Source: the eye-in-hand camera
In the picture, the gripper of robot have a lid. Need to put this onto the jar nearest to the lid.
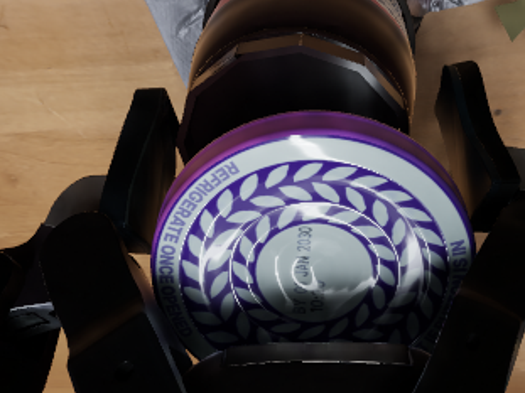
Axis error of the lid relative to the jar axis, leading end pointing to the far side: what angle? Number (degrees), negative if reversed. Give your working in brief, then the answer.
If it were straight, the lid would be seen about 46° from end-on
It's seen about 38° from end-on
Its tail end leans 46 - 38 = 8° to the near side, so its leading end points to the far side
So: 8
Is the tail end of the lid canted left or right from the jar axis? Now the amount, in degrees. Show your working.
Leading end at [313, 253]
10 mm back along its center line: [314, 286]
If it were straight, that would be at [311, 291]
The difference has a component of 2.8 px right
At about 5.09 px/mm, that's 2.8 / 5.09 = 0.6 mm
Its tail end leans asin(0.6 / 10) = 3° that way, so its leading end points left
So: 3° right
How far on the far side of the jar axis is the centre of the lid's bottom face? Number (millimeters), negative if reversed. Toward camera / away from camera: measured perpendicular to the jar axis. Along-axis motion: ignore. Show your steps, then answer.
Leading end at [313, 253], jar at [292, 152]
Gap along the axis ≈ 27.5 mm
Pushed straight on, it lands at [318, 173]
Its miss has a component of 18.2 px to the far side
Scale that way ≈ 3.15 px/mm
Offset = 18.2 / 3.15 = 5.8 mm
So: 5.8
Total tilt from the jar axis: 8°
